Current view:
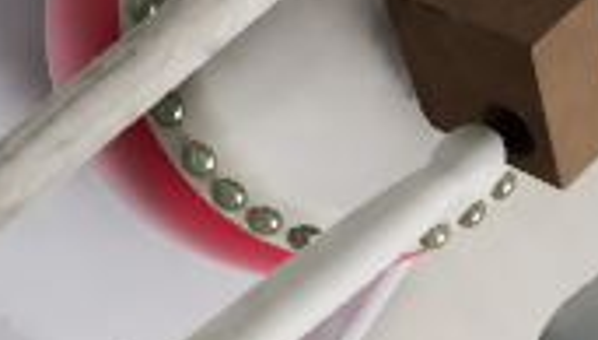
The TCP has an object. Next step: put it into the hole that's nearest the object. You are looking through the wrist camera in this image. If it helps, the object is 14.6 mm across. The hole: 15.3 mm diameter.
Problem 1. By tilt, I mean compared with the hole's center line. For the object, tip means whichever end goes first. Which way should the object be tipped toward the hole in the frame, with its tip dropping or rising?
rising

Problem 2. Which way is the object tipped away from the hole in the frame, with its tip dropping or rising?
dropping

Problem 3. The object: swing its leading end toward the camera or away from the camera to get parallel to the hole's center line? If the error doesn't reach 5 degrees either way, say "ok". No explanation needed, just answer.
toward

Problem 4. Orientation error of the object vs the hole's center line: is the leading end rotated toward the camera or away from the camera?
away
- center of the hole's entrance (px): (508, 130)
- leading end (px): (495, 137)
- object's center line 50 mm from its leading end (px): (333, 266)
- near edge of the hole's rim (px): (520, 118)
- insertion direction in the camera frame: [0.71, -0.67, 0.22]
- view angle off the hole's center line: 63 degrees
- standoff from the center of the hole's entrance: 2.5 mm
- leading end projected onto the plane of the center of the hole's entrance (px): (503, 130)
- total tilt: 8 degrees
